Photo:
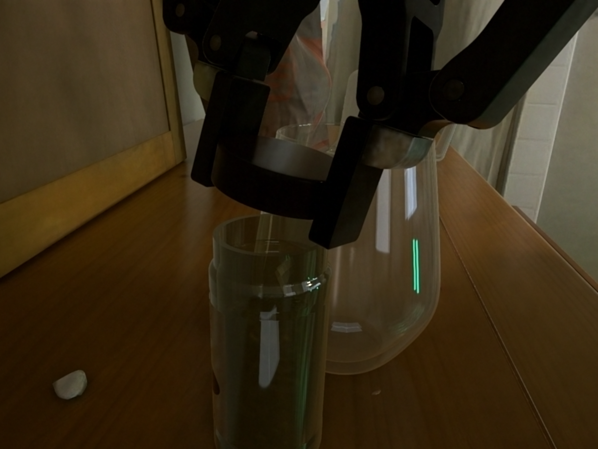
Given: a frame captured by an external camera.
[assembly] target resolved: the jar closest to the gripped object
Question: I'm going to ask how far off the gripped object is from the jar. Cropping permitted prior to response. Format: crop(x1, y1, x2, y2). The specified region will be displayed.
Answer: crop(120, 70, 380, 330)
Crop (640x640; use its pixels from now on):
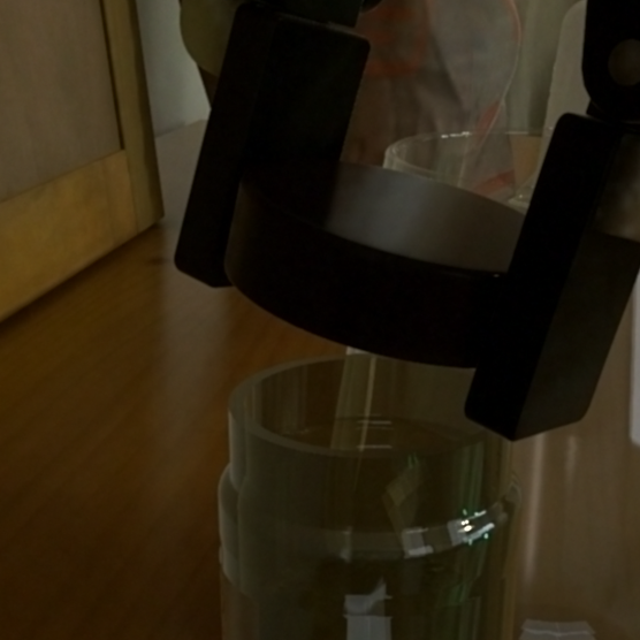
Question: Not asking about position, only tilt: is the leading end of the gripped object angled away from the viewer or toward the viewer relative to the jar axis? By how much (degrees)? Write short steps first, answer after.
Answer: Leading end at [390, 297]
10 mm back along its center line: [408, 225]
If it were straight, that would be at [392, 222]
The difference has a component of 0.8 px toward the viewer
At about 1.71 px/mm, that's 0.8 / 1.71 = 0.5 mm
Its rear end leans asin(0.5 / 10) = 3° that way, so its leading end points away from the viewer
Answer: 3° away
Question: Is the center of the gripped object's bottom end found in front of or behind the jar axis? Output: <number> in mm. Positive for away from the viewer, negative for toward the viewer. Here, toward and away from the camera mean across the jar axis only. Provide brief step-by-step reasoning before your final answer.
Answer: Leading end at [390, 297], jar at [373, 400]
Gap along the axis ≈ 13.9 mm
Pushed straight on, it lands at [388, 395]
Its miss has a component of 4.9 px away from the viewer
Scale that way ≈ 2.66 px/mm
Offset = 4.9 / 2.66 = 1.8 mm
Answer: 1.8
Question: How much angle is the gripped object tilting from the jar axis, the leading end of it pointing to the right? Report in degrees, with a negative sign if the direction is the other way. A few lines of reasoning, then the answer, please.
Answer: Leading end at [390, 297]
10 mm back along its center line: [408, 225]
If it were straight, that would be at [392, 222]
The difference has a component of 16.4 px to the right
At about 7.75 px/mm, that's 16.4 / 7.75 = 2.1 mm
Its rear end leans asin(2.1 / 10) = 12° that way, so its leading end points to the left
Answer: -12
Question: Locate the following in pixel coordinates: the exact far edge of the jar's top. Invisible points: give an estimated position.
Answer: [375, 353]
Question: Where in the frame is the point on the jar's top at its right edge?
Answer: [516, 402]
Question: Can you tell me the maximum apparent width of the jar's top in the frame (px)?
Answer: 288
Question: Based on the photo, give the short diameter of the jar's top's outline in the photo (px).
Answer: 105
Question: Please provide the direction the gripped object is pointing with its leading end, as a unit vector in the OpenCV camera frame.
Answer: [-0.25, 0.90, 0.37]
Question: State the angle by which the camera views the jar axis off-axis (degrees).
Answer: 69
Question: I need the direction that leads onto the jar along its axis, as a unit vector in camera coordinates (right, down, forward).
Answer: [-0.04, 0.94, 0.34]
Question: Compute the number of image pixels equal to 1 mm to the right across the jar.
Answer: 7.4
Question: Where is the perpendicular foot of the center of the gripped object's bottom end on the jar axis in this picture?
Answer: [375, 300]
